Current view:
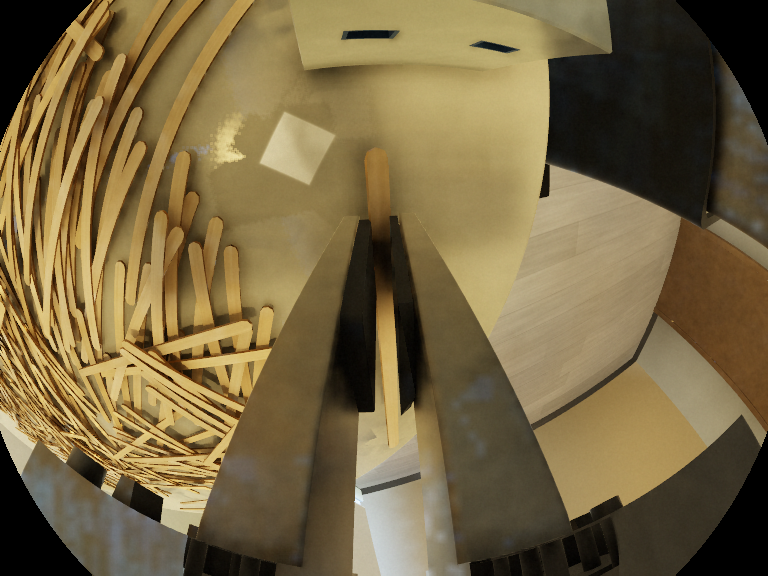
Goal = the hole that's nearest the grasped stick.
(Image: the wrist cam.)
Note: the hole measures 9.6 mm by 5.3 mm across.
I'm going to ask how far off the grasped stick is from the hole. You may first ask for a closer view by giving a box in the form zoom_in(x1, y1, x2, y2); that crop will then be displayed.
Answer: zoom_in(250, 0, 540, 290)
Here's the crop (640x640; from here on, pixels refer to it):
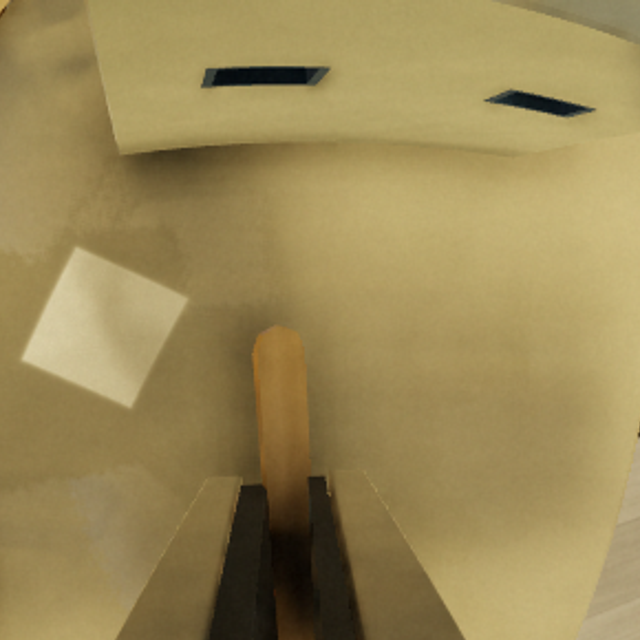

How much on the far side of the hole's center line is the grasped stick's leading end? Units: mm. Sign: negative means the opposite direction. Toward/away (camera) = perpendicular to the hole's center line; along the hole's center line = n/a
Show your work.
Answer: Leading end at (277, 325), hole at (264, 76)
Gap along the axis ≈ 26.9 mm
Pushed straight in, it lands at (260, 87)
Its miss has a component of 10.8 px to the far side
Scale that way ≈ 2.8 px/mm
Offset = 10.8 / 2.8 = 3.9 mm
Answer: +3.9

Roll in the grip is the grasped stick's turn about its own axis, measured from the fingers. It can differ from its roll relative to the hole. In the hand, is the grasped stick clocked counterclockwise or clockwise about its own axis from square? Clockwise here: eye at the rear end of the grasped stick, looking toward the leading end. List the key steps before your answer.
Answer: Across its leading end, its midline runs from (257, 327) to (296, 323)
Square in the fingers, that would run from (256, 326) to (298, 324)
So it's rolled about 27° clockwise
Answer: Clockwise

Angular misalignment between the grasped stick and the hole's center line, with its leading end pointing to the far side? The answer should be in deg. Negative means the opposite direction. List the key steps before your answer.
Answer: Leading end at (277, 325)
30 mm back along its center line: (292, 575)
If it were straight, that would be at (294, 574)
The difference has a component of 1.0 px to the near side
At about 3.71 px/mm, that's 1.0 / 3.71 = 0.3 mm
Its rear end leans asin(0.3 / 30) = 1° that way, so its leading end points to the far side
Answer: +1

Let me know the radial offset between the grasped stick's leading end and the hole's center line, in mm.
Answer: 3.9

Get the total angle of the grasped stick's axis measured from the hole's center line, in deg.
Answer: 1
